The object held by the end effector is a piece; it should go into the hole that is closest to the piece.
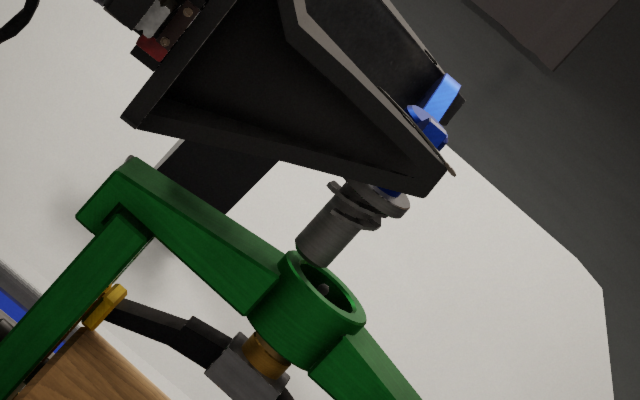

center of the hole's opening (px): (327, 286)
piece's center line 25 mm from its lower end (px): (365, 192)
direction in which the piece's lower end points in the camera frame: [-0.64, 0.71, 0.28]
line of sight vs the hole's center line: 74 degrees
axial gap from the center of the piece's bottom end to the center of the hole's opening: 3 mm
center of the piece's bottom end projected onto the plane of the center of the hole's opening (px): (301, 263)
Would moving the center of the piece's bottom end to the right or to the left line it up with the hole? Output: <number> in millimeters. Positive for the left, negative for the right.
-10
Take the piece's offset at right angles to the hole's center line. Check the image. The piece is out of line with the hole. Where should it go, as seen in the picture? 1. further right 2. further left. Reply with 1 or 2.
1
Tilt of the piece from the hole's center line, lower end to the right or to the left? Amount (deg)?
1 degree right
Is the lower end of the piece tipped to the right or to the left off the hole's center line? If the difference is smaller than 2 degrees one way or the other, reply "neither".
neither
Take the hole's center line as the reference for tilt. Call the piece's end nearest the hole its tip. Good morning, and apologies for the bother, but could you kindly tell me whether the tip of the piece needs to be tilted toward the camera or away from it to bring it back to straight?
Toward
